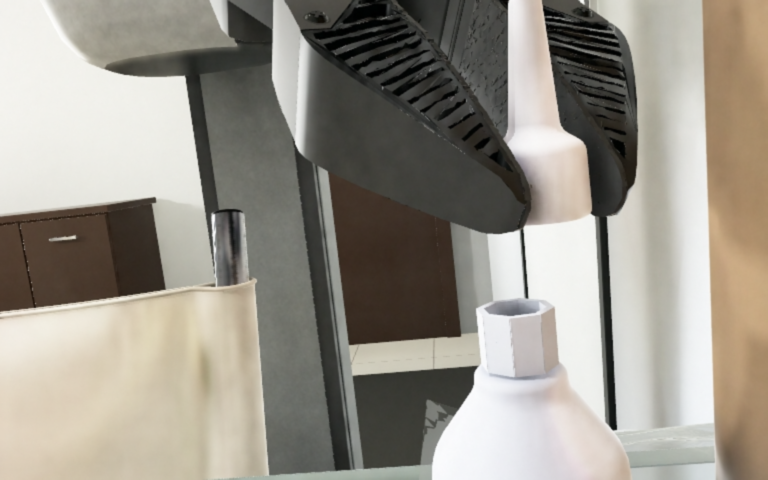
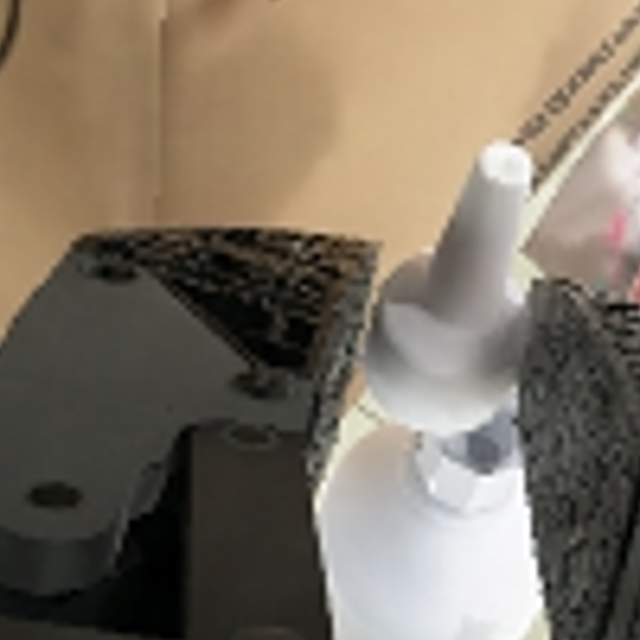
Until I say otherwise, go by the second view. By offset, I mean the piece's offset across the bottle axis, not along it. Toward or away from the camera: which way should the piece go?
Away from the camera
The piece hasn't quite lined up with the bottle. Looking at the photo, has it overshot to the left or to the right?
It has overshot to the left.
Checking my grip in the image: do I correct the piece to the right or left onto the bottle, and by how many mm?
Right, 8.4 mm
